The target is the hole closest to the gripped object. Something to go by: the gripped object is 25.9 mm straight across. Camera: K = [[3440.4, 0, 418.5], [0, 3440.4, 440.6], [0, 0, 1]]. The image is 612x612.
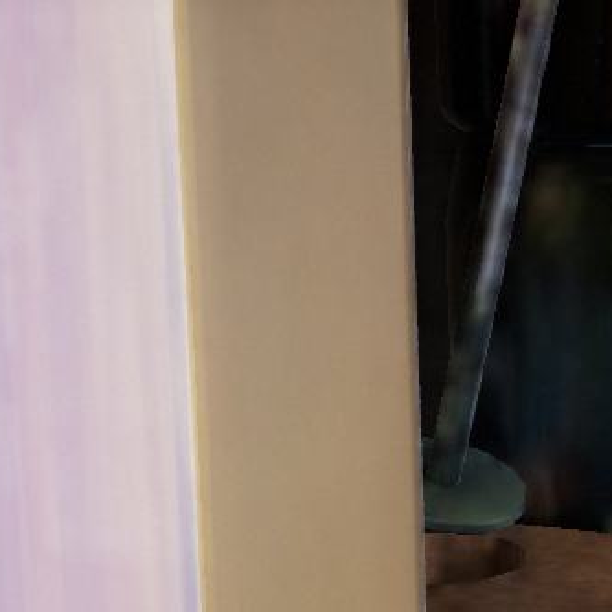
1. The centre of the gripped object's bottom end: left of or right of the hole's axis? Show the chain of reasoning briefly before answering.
Leading end at [440, 490], hole at [431, 558]
Gap along the axis ≈ 10.1 mm
Pushed straight in, it lands at [443, 555]
Its miss has a component of 11.4 px right
Scale that way ≈ 6.61 px/mm
Offset = 11.4 / 6.61 = 1.7 mm
Answer: Right
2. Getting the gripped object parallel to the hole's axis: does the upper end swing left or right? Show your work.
Leading end at [440, 490]
50 mm back along its center line: [502, 192]
If it were straight, that would be at [429, 162]
The difference has a component of 71.3 px right
At about 6.87 px/mm, that's 71.3 / 6.87 = 10.4 mm
Its upper end leans asin(10.4 / 50) = 12° that way, so its leading end points left
Answer: Left
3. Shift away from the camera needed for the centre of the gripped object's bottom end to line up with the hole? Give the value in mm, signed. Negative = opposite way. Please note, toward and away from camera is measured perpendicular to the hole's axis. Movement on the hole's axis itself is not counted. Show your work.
Leading end at [440, 490], hole at [431, 558]
Gap along the axis ≈ 10.1 mm
Pushed straight in, it lands at [443, 555]
Its miss has a component of 2.3 px away from the camera
Scale that way ≈ 1.78 px/mm
Offset = 2.3 / 1.78 = 1.3 mm
Answer: -1.3
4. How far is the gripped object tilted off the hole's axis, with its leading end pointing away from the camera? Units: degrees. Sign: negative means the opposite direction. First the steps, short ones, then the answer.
If it were straight, the gripped object would be seen about 75° from end-on
It's seen about 61° from end-on
Its upper end leans 75 - 61 = 14° toward the camera, so its leading end points away from the camera
Answer: 14
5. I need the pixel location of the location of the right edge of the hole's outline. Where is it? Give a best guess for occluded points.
[528, 554]
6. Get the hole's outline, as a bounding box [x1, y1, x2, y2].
[336, 532, 528, 585]
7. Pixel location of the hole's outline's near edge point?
[432, 585]
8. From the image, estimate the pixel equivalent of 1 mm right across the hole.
6.6
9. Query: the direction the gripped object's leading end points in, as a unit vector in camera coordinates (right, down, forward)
[-0.17, 0.87, 0.47]
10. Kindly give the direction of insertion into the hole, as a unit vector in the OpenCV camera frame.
[0.04, 0.97, 0.24]
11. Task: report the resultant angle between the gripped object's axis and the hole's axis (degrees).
19°
